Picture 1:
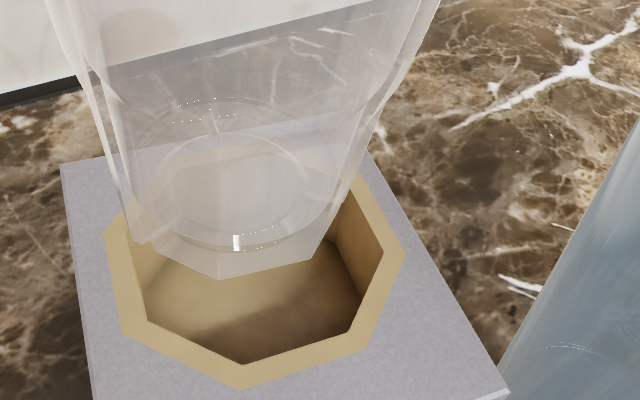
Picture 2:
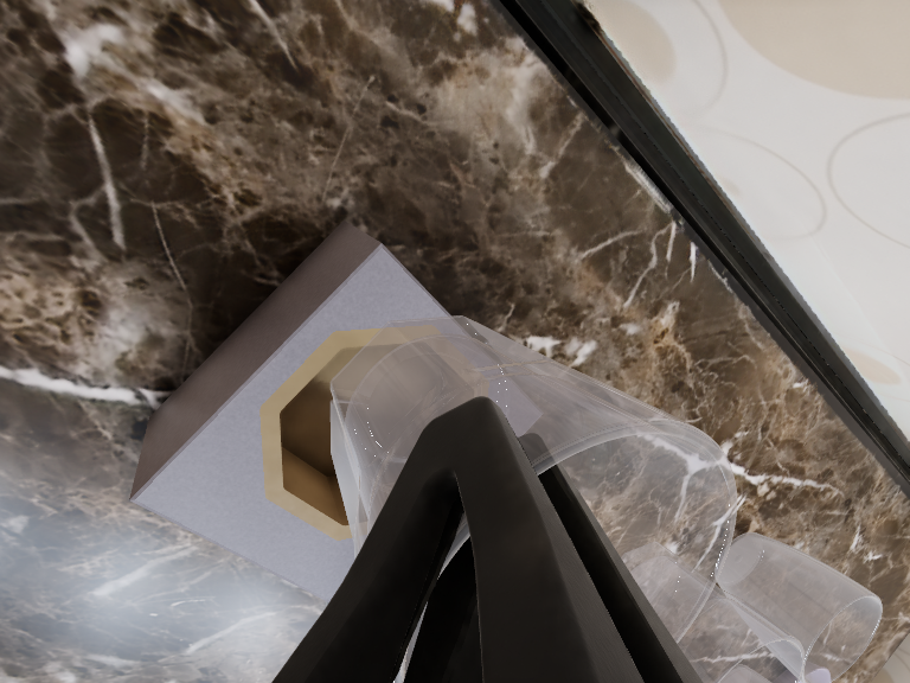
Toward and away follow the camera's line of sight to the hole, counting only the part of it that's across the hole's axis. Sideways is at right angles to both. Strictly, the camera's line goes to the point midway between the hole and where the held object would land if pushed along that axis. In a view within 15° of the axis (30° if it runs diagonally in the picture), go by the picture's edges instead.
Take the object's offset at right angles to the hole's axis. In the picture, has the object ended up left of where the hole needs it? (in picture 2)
No

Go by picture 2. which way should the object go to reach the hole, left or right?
left

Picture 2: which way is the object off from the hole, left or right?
right

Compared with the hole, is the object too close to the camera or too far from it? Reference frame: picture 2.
Too close

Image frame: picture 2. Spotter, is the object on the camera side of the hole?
Yes

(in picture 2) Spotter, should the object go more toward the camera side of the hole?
No

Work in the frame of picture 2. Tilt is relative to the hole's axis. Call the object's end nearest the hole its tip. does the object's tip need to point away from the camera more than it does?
yes

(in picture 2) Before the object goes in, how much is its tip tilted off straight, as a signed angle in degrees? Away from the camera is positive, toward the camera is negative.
-3°

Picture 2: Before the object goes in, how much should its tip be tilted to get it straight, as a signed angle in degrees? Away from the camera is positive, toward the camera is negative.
+3°
